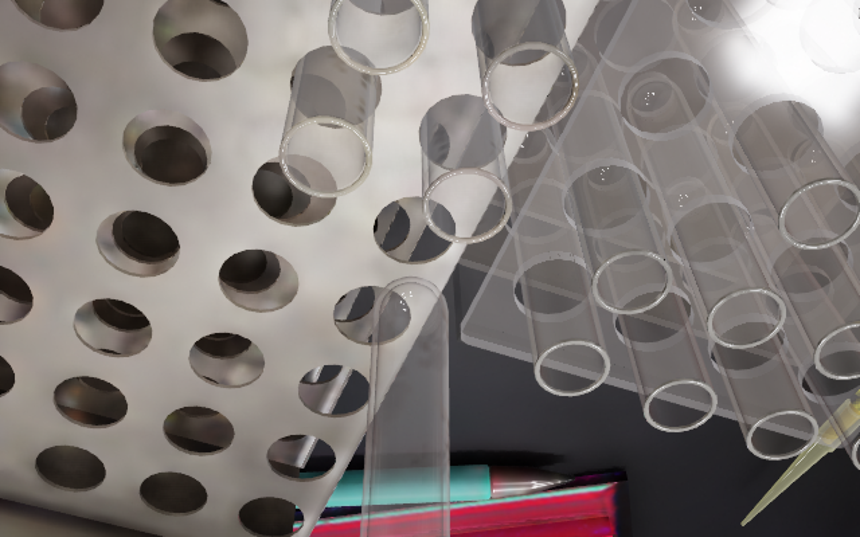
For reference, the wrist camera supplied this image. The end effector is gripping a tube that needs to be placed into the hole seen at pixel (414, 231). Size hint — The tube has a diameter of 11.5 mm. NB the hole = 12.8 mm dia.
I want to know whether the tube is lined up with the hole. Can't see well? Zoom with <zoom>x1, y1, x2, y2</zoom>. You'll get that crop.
<zoom>120, 0, 590, 470</zoom>
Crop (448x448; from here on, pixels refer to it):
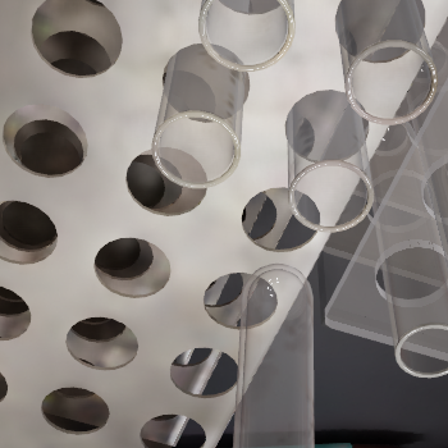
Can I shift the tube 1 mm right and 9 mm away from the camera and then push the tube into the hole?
Not yet. That move goes the wrong way. Tilt the tube's tail end 10° toward the camera, pivoting on its leading end. Shift the tube 1 mm right and 9 mm toward the camera. Then guide it straight in.
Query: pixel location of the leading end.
(278, 272)
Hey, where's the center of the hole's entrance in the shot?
(280, 220)
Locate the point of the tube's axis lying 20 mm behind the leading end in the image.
(275, 370)
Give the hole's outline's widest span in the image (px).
79 px
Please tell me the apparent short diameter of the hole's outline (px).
64 px
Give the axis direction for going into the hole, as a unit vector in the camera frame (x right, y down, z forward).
[-0.02, -0.60, 0.80]
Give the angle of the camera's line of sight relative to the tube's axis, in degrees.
48°
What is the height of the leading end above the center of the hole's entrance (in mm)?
2 mm
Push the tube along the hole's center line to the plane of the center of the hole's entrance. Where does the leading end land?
(278, 264)
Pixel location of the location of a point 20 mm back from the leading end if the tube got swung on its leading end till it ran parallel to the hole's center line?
(278, 354)
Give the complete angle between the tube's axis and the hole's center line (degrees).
10°
